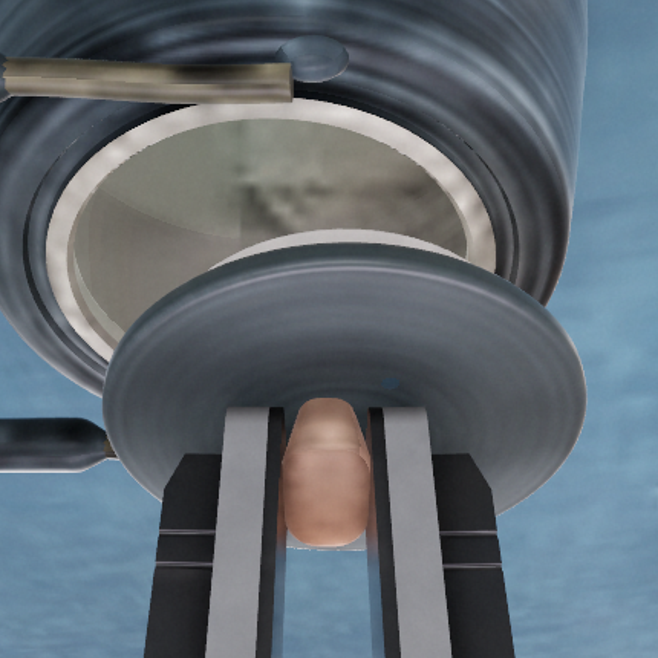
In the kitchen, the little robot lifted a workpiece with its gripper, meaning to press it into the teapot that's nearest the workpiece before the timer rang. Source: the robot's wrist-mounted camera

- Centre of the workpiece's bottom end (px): (339,358)
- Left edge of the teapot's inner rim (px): (72,285)
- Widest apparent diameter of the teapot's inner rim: 402 px
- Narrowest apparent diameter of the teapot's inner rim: 279 px
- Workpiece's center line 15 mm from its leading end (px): (341,448)
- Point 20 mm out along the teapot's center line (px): (268,402)
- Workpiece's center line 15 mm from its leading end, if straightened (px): (343,450)
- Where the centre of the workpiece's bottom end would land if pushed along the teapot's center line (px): (338,320)
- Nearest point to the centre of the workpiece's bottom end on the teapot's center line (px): (270,320)
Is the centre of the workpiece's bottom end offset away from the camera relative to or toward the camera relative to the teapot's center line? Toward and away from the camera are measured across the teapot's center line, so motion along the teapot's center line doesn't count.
Away
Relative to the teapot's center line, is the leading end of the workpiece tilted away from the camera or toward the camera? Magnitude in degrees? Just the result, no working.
1° away
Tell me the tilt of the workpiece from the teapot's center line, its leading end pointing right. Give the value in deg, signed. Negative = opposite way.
1
